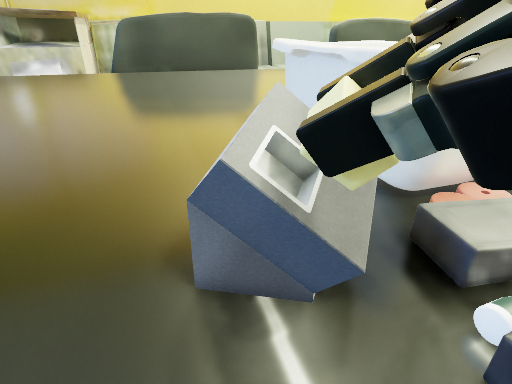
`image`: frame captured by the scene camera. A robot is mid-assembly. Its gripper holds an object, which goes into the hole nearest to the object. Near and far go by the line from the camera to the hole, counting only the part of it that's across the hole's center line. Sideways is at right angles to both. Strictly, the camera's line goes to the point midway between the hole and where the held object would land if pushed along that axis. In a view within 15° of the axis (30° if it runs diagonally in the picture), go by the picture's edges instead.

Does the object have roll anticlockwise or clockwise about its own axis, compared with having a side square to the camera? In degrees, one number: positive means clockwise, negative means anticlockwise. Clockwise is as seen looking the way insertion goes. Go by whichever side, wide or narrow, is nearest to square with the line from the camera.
-26
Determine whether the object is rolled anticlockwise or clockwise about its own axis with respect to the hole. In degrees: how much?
8 deg anticlockwise
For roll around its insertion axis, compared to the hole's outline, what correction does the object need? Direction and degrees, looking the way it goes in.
Clockwise 8°
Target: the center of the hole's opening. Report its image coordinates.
(290, 166)
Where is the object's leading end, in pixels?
(328, 150)
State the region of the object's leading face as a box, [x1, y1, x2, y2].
[297, 110, 354, 193]
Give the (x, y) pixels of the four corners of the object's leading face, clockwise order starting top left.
(307, 110), (354, 147), (352, 193), (297, 153)
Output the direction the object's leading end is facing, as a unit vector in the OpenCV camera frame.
[-0.55, 0.46, 0.70]
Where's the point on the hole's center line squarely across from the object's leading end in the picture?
(320, 140)
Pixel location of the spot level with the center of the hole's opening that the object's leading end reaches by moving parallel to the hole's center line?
(298, 175)
